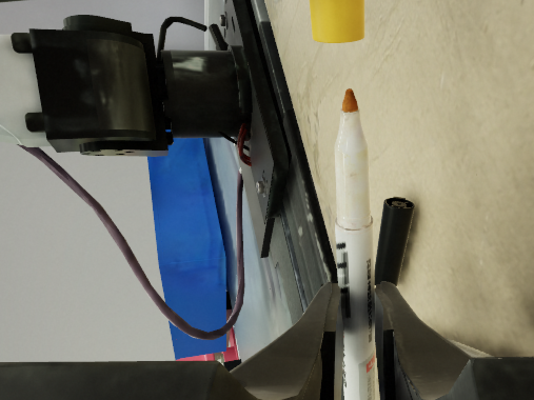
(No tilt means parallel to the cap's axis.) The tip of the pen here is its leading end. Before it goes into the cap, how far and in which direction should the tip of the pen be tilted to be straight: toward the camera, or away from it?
4° away from the camera
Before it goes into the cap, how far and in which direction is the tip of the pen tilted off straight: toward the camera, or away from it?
4° toward the camera
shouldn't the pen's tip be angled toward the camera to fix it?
no
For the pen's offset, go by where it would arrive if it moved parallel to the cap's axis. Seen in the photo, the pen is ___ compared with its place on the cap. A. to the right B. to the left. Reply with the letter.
A
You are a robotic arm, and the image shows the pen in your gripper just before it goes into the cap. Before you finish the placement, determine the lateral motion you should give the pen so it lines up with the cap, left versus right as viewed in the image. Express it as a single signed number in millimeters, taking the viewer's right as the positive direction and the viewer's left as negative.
-1.8 mm
